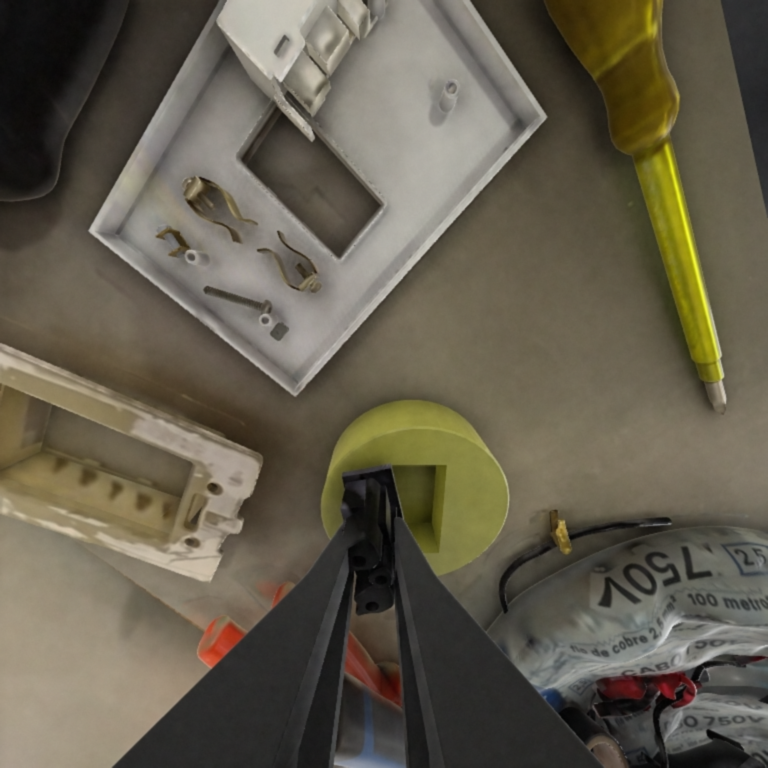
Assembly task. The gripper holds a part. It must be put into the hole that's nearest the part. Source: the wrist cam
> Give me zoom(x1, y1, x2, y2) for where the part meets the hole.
zoom(300, 400, 510, 610)
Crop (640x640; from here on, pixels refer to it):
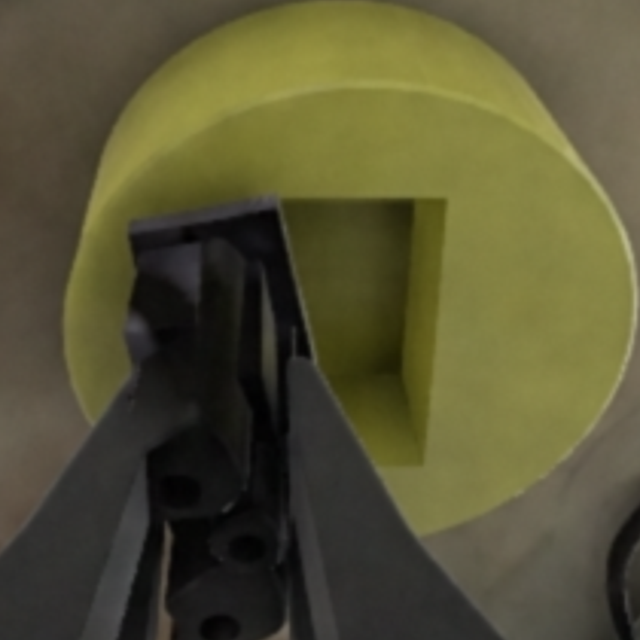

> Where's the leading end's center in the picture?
(236, 337)

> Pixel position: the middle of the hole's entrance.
(352, 341)

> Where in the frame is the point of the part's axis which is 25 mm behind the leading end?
(237, 527)

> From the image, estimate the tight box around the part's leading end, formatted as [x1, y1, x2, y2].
[124, 191, 334, 465]

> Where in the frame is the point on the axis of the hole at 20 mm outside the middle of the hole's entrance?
(377, 481)

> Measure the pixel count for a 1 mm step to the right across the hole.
7.8

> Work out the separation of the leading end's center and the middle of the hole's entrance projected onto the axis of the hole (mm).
1.1 mm

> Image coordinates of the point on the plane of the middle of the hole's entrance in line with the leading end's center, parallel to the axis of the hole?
(235, 330)

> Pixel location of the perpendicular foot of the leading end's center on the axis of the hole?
(353, 347)

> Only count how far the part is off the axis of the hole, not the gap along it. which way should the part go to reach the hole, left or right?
right

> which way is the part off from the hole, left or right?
left

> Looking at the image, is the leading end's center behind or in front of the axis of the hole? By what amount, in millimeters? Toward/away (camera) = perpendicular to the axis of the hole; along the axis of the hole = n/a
in front, 3.4 mm

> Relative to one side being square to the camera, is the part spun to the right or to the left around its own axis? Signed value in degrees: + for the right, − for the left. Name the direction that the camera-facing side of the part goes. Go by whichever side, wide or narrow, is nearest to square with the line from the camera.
-11

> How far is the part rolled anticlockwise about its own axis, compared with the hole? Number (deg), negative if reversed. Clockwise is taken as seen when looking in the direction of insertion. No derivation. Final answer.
12

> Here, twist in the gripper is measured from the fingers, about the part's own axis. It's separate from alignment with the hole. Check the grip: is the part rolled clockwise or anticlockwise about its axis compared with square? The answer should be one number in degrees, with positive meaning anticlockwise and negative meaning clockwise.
12

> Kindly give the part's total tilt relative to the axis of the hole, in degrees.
1 degree
